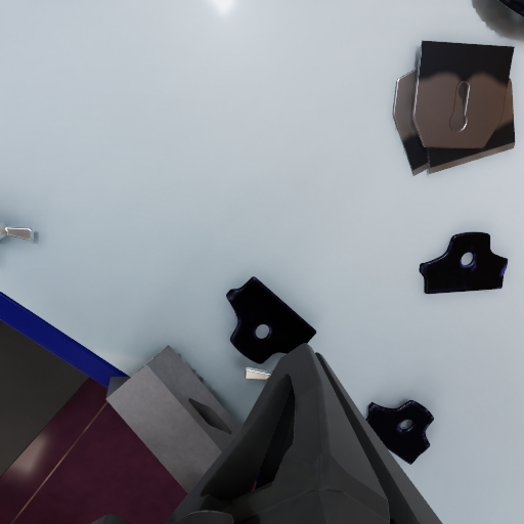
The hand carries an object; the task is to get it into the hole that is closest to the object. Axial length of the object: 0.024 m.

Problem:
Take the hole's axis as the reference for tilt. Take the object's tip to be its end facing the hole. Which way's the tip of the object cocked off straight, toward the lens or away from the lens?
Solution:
Away

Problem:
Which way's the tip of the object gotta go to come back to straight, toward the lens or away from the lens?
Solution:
Toward

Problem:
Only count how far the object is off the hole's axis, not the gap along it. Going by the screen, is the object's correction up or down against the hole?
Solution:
The correction is up on the screen.

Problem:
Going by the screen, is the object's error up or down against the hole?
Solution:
The error is down on the screen.
